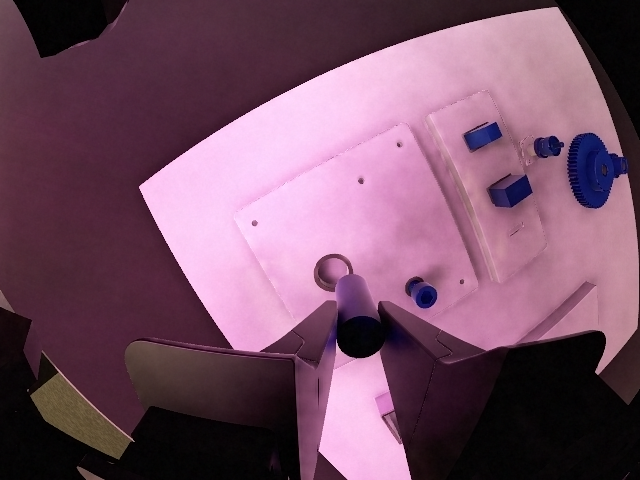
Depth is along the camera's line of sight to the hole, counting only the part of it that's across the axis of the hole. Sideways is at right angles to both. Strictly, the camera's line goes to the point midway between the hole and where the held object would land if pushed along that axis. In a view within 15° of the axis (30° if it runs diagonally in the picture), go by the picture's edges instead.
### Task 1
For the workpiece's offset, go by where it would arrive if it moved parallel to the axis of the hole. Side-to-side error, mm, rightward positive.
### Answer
5.7 mm

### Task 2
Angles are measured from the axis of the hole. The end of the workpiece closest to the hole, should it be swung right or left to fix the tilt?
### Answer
It should be swung left.

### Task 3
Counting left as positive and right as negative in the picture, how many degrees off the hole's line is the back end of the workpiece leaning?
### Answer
4°

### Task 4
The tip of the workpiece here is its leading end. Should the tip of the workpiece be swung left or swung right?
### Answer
It should be swung left.

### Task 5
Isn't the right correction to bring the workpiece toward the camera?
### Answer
Yes
